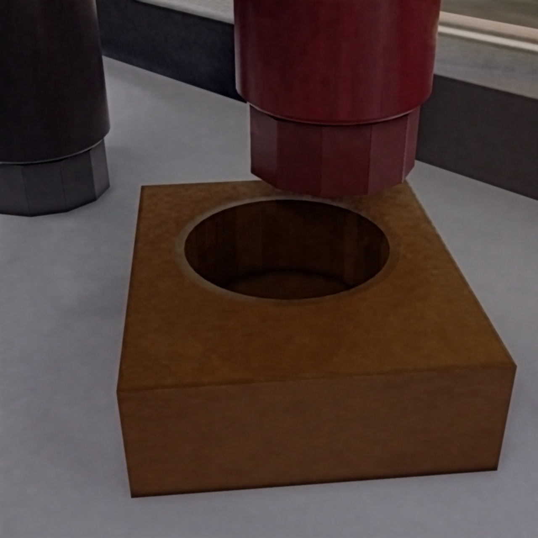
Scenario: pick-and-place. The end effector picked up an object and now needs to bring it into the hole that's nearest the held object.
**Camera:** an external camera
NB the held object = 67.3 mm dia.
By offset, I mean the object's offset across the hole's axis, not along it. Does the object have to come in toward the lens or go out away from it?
in
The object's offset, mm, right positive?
14.6 mm
